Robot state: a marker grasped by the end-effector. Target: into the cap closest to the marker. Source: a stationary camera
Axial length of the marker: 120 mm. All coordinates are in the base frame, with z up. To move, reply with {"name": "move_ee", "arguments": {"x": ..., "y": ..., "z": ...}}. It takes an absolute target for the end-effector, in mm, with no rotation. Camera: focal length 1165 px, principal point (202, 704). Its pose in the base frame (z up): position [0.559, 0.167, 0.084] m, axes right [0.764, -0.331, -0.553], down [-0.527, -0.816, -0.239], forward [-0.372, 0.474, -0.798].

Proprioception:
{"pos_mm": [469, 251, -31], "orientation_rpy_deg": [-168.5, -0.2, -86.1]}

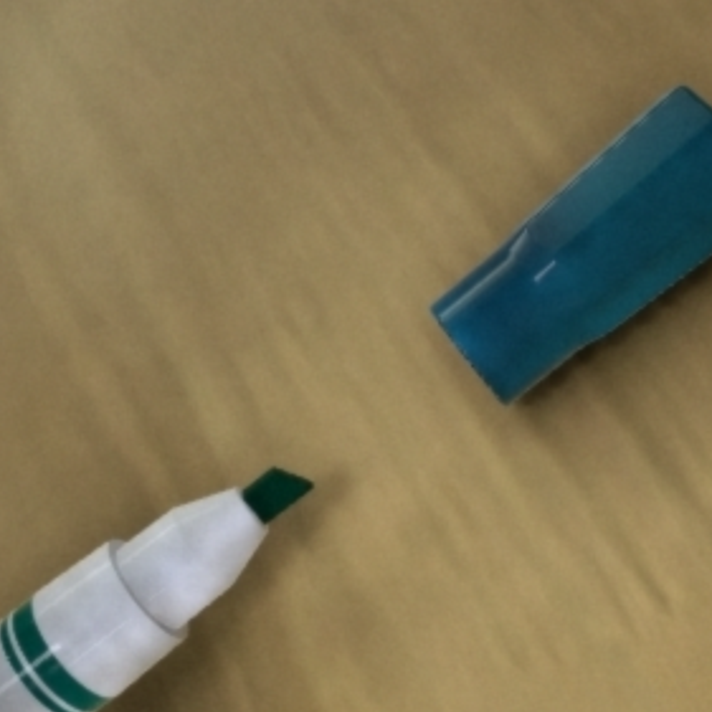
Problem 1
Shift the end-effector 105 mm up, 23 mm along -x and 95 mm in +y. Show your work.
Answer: Now at [469, 251, -31]
Move by [-23, 95, 105]
x: 469 - 23 = 446
y: 251 + 95 = 346
z: -31 + 105 = 74
=> {"name": "move_ee", "arguments": {"x": 446, "y": 346, "z": 74}}
